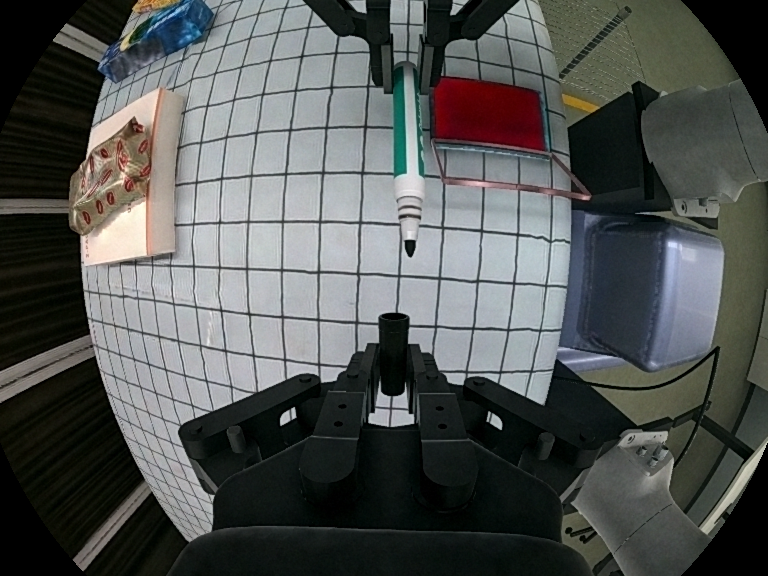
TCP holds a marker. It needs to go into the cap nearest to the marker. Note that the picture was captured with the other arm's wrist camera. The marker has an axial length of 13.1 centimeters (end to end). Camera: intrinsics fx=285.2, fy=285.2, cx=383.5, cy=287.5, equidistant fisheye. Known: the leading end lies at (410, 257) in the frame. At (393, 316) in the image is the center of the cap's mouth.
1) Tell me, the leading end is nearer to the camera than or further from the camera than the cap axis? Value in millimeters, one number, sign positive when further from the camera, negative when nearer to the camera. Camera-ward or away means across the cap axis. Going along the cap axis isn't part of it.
-3.4
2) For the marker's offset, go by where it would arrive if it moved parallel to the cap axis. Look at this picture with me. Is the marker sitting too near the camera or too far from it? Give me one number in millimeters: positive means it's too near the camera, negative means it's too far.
+3.4 mm
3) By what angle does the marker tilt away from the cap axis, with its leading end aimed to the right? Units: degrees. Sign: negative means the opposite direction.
1
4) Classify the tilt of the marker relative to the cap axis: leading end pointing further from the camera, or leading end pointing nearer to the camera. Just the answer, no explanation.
nearer
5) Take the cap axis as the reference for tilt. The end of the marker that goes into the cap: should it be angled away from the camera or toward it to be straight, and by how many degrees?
Away from the camera, 16°
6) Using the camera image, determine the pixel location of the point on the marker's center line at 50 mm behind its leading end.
(408, 166)
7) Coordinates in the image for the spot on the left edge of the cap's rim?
(381, 316)
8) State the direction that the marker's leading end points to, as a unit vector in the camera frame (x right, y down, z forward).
[-0.01, 0.99, -0.11]
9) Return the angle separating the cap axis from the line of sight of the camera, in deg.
74 degrees
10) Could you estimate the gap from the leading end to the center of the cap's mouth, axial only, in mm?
30.3 mm
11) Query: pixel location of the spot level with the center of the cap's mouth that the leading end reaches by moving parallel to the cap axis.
(408, 318)
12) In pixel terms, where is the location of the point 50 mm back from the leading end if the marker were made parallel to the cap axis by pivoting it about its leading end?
(410, 155)
